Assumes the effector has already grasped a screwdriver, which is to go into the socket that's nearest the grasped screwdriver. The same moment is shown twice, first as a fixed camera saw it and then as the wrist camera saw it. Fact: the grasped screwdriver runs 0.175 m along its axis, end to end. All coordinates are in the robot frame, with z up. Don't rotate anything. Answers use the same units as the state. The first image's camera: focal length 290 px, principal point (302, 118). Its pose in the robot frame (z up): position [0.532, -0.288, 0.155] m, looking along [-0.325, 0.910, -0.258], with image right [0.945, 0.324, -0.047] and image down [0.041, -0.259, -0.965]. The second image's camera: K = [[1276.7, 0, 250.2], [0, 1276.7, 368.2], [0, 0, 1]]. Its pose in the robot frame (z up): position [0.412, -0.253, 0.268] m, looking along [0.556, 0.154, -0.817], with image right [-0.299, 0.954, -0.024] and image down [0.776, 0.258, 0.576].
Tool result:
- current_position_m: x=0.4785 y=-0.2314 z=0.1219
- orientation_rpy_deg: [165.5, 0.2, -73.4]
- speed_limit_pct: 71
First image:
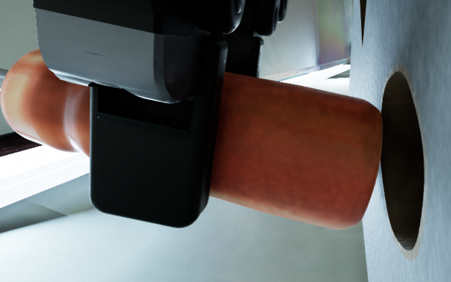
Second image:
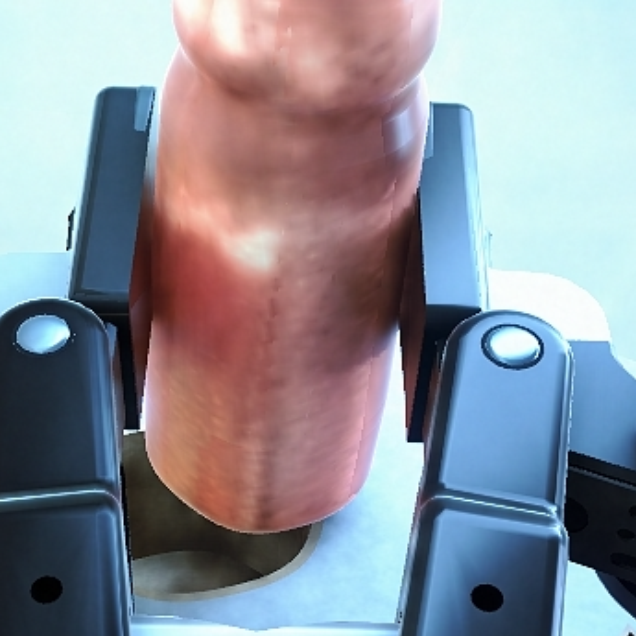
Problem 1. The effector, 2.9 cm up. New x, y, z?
x=0.4785 y=-0.2314 z=0.1509
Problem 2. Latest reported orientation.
[165.5, 0.2, -73.4]
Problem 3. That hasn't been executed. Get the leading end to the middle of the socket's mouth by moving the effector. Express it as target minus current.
x=0.0071 y=-0.0084 z=0.0065
